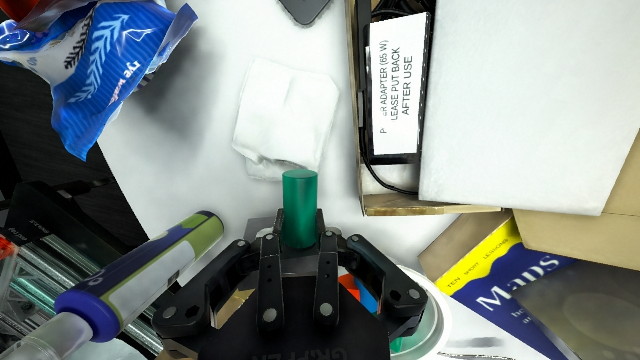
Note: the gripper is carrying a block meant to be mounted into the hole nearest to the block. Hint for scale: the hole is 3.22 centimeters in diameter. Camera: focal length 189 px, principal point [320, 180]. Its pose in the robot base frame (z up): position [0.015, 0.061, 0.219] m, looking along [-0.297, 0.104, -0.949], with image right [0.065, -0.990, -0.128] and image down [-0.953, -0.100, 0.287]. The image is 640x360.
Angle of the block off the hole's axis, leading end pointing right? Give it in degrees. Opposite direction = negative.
0

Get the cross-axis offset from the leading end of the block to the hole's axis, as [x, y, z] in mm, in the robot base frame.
[0.0, 0.1, 0.1]

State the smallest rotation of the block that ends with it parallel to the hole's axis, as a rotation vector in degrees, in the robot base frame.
[0, 0, 0]

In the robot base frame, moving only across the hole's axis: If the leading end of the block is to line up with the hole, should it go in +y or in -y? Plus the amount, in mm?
0 mm

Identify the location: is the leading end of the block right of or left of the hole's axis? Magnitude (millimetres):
0 mm

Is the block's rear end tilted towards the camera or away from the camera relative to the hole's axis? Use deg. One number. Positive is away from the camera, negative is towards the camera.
0

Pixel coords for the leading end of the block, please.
[300, 238]

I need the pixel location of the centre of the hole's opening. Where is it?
[300, 240]

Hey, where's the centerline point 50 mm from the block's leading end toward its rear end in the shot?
[300, 190]

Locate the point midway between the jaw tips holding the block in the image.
[300, 216]

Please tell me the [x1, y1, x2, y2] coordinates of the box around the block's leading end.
[284, 230, 316, 248]

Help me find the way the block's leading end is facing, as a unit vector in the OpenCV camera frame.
[-0.02, 0.96, 0.29]

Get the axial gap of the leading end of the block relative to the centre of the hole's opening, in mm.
2 mm

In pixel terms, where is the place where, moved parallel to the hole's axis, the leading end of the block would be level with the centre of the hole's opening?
[300, 240]

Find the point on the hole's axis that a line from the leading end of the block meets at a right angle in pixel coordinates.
[300, 238]

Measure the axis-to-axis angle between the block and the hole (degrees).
0 deg
